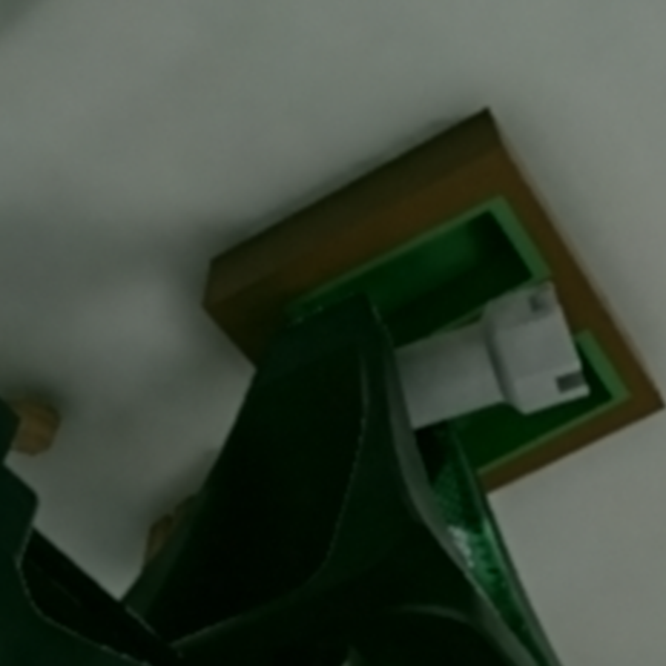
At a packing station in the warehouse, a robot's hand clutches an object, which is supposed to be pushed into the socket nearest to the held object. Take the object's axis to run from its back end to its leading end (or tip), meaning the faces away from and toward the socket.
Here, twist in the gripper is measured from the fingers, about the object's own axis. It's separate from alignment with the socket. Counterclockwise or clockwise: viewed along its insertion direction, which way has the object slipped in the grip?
It has slipped clockwise in the grip.
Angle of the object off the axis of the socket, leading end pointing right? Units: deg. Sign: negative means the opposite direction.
0
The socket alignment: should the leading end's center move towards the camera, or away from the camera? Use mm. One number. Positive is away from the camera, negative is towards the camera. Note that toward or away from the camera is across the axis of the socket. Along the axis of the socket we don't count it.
2
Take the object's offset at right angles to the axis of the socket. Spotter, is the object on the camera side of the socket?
Yes
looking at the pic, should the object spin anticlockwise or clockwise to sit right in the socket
anticlockwise
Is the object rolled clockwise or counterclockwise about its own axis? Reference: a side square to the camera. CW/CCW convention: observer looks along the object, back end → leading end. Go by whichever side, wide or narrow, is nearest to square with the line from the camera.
Counterclockwise
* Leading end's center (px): x=446, y=329
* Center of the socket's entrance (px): x=419, y=292
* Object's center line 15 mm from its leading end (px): x=457, y=388
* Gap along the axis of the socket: 15 mm
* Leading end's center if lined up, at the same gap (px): x=427, y=342
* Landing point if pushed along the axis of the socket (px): x=436, y=280
